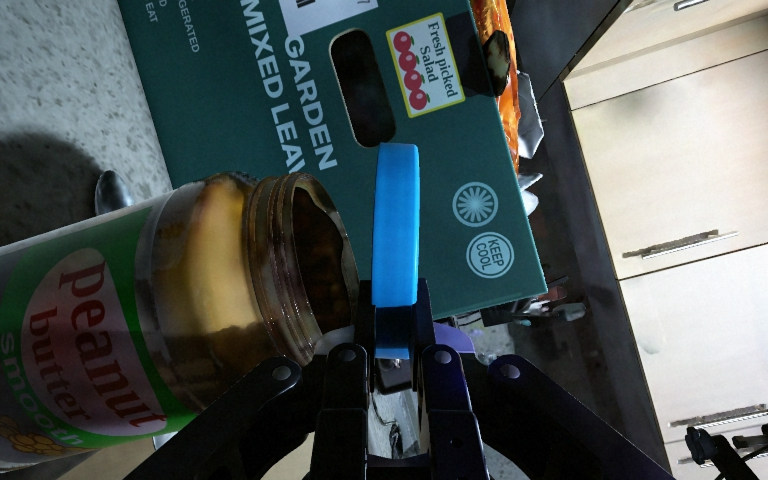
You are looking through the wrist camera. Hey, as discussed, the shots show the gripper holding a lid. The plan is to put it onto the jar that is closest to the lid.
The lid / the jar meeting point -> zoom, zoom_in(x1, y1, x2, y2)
zoom_in(230, 70, 630, 470)
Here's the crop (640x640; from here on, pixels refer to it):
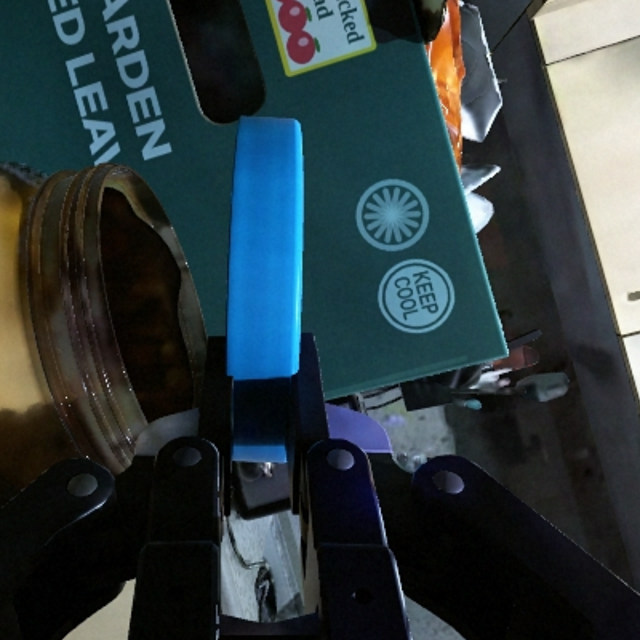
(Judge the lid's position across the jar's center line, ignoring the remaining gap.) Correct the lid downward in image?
Yes
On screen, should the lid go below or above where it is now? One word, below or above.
below
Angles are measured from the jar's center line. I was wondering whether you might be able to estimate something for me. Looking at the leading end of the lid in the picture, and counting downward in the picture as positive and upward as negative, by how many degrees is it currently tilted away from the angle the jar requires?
-17.1°
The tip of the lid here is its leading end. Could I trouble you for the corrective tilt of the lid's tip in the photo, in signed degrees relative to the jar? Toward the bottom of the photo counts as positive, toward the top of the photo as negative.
+17.1°
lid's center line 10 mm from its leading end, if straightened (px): (270, 277)
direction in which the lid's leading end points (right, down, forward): [-1.00, -0.03, 0.03]
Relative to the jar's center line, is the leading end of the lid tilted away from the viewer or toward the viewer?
toward
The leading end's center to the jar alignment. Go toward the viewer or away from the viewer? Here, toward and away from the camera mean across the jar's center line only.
toward
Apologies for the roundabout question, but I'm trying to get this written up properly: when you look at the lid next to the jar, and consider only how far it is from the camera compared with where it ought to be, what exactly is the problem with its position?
It's too far from the camera
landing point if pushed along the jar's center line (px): (173, 304)
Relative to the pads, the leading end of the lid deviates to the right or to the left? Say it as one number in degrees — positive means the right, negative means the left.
-87.5
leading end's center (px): (236, 286)
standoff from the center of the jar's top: 19 mm
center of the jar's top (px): (165, 313)
